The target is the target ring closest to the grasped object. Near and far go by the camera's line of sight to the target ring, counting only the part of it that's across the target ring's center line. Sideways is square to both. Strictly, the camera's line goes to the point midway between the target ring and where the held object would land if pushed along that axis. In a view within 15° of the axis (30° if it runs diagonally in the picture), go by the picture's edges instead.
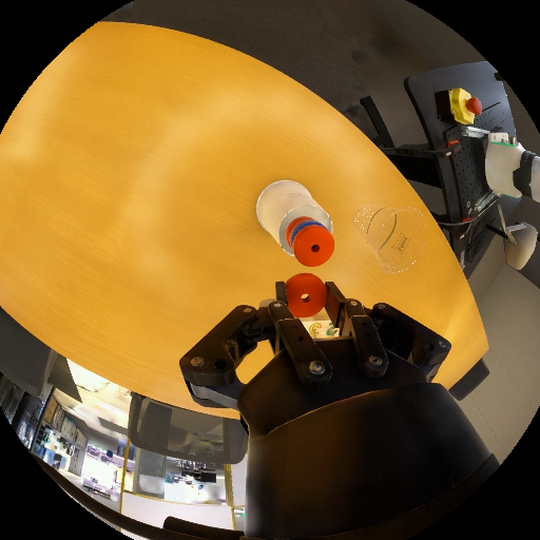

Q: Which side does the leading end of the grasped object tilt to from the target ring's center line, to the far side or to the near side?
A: Far side
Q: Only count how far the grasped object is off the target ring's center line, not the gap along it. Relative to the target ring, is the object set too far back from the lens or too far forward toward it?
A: Too far back from the lens, 19.2 mm.
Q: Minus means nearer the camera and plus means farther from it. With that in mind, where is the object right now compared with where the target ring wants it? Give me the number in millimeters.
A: +19.2 mm
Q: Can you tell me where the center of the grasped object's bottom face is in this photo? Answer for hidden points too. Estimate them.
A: (303, 293)
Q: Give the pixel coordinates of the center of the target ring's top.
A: (315, 248)
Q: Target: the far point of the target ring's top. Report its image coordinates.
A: (323, 264)
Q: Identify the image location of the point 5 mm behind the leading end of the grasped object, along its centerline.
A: (304, 295)
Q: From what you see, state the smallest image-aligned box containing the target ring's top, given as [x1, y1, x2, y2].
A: [294, 228, 335, 267]
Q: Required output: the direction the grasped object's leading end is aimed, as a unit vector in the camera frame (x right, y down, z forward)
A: [-0.02, -0.31, 0.95]
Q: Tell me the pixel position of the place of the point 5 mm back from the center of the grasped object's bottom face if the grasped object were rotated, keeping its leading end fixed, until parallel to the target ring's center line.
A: (305, 296)
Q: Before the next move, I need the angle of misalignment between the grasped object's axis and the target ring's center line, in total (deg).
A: 13
